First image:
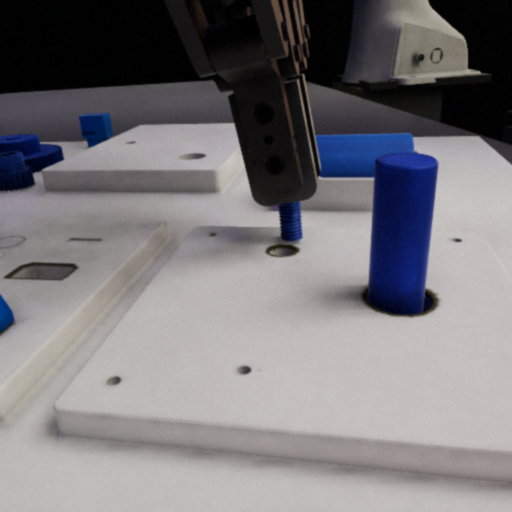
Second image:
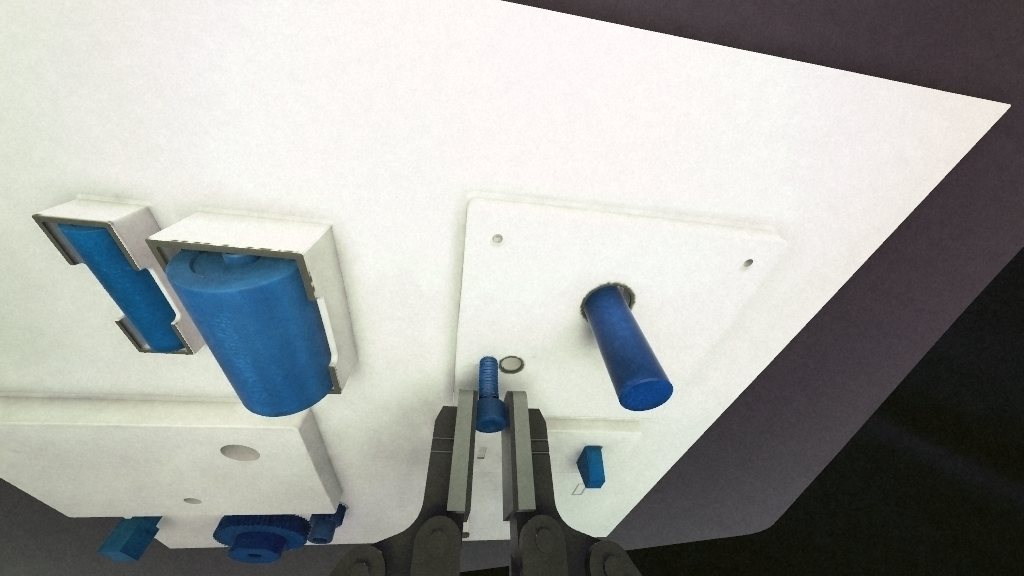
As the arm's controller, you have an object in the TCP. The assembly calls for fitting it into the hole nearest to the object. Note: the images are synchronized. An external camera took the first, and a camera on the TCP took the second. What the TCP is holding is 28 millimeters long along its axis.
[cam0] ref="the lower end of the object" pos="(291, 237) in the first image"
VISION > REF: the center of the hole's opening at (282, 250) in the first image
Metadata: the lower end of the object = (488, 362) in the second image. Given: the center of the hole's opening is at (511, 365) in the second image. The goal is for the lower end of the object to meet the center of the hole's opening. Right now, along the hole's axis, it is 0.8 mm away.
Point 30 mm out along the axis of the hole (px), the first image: (280, 167)
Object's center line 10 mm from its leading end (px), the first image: (289, 212)
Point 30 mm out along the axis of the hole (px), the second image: (515, 430)
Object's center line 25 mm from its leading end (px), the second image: (489, 417)
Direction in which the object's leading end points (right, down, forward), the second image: [-0.07, -0.65, 0.75]
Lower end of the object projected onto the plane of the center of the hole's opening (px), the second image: (488, 360)
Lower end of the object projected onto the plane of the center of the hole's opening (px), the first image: (291, 239)

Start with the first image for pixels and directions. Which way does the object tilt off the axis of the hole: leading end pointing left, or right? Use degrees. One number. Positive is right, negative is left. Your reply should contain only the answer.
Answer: 4

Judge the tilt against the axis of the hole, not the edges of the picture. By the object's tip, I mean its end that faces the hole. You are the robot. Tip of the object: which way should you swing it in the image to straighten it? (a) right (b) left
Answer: b

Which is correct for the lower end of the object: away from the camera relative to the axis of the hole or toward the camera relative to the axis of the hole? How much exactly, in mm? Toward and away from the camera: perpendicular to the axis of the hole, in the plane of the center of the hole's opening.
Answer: Away, 9.7 mm

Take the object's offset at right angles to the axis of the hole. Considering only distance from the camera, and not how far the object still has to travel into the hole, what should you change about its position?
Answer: Move it closer to the camera

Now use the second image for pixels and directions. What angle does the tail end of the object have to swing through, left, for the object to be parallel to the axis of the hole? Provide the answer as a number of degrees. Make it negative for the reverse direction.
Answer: 0
